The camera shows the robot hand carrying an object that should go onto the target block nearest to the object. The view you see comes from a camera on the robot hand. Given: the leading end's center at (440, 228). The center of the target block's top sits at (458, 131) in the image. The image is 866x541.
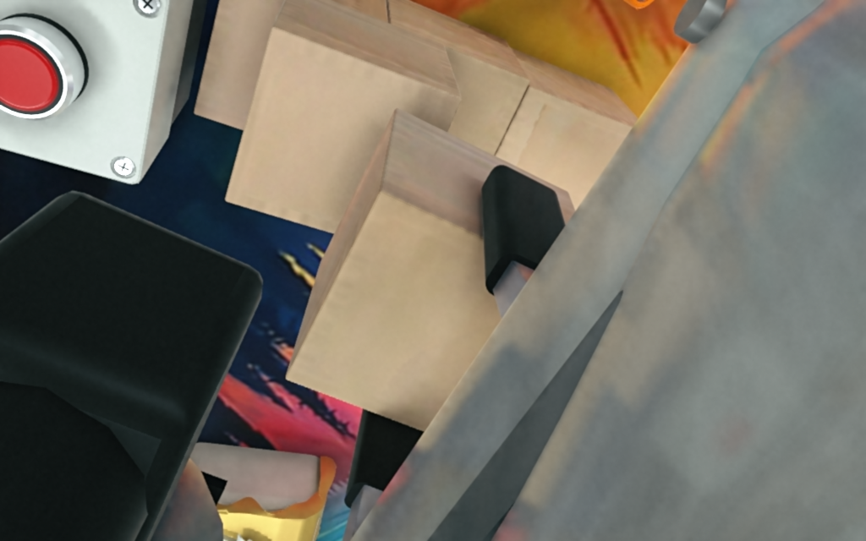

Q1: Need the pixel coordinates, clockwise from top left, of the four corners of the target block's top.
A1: (444, 44), (532, 79), (470, 206), (389, 179)
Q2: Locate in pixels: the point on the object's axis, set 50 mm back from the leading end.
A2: (440, 319)
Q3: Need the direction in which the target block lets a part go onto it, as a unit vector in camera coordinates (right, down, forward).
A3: [-0.08, -0.55, 0.83]
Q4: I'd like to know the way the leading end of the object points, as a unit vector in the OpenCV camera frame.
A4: [0.01, -0.51, 0.86]
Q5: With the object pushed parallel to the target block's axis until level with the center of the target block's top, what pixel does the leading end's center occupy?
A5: (424, 139)
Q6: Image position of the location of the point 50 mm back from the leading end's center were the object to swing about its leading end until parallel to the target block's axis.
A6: (457, 326)
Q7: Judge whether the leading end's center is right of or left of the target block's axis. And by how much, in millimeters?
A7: Left, 14.0 mm
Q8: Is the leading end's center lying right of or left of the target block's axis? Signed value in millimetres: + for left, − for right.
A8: 14.0
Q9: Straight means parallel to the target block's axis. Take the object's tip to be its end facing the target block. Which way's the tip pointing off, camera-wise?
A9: Away from the camera.
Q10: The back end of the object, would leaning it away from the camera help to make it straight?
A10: Yes
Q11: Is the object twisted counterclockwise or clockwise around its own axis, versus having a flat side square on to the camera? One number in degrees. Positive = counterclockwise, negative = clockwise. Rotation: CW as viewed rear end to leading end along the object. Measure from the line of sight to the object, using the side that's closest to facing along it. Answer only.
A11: -27
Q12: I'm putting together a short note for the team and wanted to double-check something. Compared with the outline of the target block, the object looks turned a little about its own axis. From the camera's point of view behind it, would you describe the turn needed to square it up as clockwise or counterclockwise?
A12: Counterclockwise
